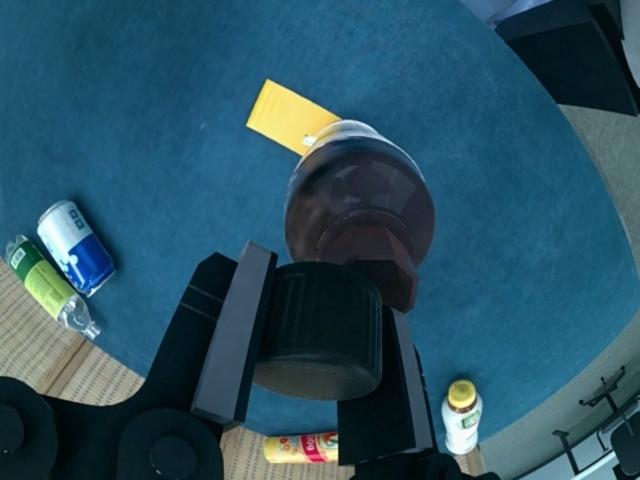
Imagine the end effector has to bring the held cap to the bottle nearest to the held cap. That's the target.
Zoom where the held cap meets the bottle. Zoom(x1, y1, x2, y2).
zoom(170, 120, 530, 480)
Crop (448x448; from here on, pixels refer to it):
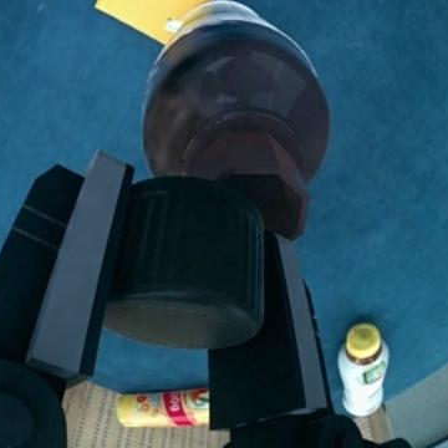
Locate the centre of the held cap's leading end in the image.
[184, 229]
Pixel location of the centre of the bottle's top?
[250, 218]
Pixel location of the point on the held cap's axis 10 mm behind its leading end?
[178, 276]
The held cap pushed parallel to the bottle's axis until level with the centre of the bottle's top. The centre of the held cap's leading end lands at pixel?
[185, 213]
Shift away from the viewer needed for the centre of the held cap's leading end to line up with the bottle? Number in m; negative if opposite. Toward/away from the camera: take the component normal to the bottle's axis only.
0.0017
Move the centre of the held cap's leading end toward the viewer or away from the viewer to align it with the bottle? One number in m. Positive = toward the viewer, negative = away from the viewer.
-0.0017
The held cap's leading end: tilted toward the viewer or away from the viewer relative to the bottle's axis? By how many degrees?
17.7 degrees toward
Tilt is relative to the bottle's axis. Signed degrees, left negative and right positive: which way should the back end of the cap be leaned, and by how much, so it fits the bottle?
+3.7°
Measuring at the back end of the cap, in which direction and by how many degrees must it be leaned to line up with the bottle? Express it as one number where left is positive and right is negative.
-3.7°
